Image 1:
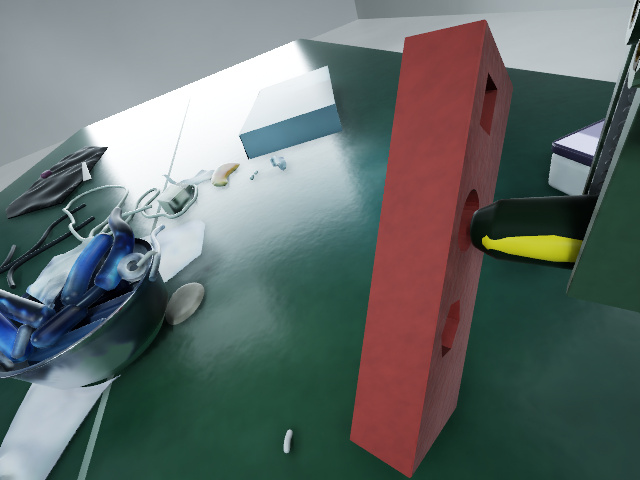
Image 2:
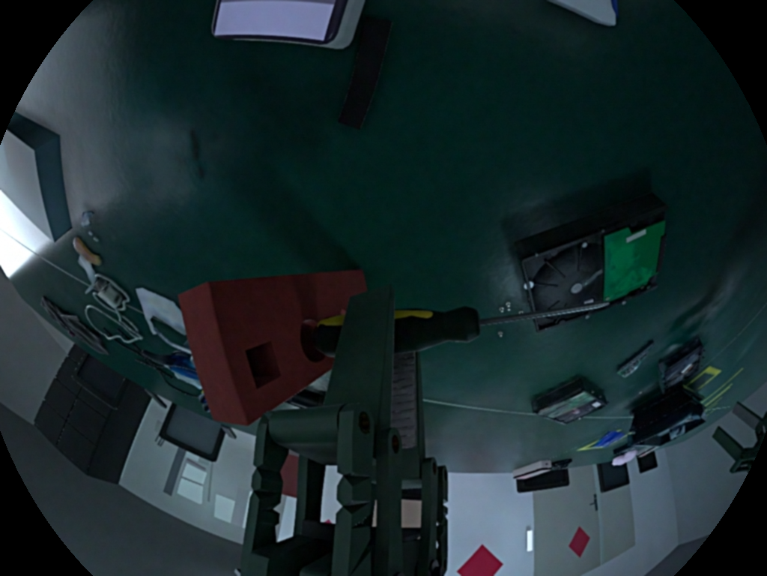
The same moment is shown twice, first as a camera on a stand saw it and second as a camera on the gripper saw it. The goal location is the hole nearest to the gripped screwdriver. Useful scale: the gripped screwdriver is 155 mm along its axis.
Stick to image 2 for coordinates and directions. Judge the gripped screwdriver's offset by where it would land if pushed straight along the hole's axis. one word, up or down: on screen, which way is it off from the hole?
up

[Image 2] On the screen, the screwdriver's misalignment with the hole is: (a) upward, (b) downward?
(a) upward

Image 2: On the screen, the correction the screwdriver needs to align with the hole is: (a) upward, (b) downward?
(b) downward

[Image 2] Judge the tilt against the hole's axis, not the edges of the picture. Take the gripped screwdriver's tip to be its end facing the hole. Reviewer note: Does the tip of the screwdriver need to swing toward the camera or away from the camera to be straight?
The tip needs to swing 5° toward the camera.

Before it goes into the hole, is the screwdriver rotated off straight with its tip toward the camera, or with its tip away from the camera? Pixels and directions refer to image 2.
It's rotated with its tip away from the camera.

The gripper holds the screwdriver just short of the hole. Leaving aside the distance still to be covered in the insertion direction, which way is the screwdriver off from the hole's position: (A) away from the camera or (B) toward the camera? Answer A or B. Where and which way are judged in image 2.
A

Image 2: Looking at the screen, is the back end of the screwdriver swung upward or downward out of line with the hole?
downward
